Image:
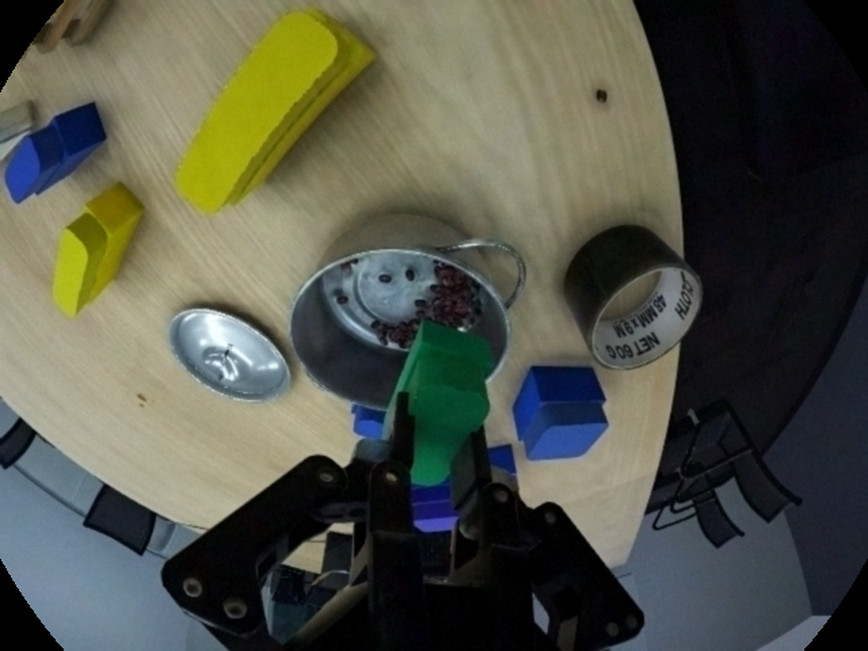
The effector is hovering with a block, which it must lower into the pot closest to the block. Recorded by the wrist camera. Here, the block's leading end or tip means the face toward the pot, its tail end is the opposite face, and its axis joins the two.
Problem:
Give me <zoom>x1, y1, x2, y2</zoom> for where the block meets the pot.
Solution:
<zoom>190, 120, 700, 630</zoom>
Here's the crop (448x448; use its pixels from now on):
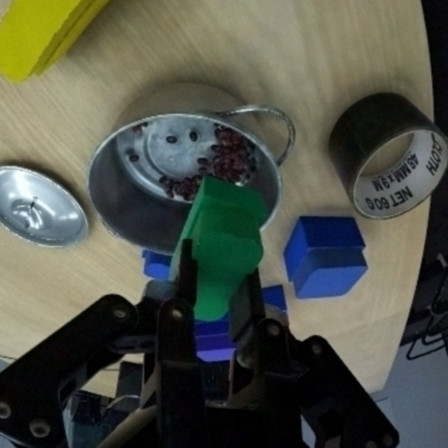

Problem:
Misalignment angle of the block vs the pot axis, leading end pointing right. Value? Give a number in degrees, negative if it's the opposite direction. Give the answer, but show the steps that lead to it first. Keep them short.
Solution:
Leading end at (212, 231)
30 mm back along its center line: (213, 270)
If it were straight, that would be at (214, 278)
The difference has a component of 2.0 px left
At about 2.09 px/mm, that's 2.0 / 2.09 = 1.0 mm
Its tail end leans asin(1.0 / 30) = 2° that way, so its leading end points right
Answer: 2

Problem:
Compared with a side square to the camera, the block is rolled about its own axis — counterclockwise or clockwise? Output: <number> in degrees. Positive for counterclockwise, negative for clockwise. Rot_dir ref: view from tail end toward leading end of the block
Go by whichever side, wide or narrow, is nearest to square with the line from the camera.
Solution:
-20

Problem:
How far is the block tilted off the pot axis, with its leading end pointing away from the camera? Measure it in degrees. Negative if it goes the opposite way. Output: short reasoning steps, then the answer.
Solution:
If it were straight, the block would be seen about 51° from end-on
It's seen about 39° from end-on
Its tail end leans 51 - 39 = 12° toward the camera, so its leading end points away from the camera
Answer: 12
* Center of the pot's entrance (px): (183, 202)
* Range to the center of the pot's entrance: 18.1 cm
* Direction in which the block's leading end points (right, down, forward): [-0.01, -0.48, 0.87]
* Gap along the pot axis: 23.4 mm
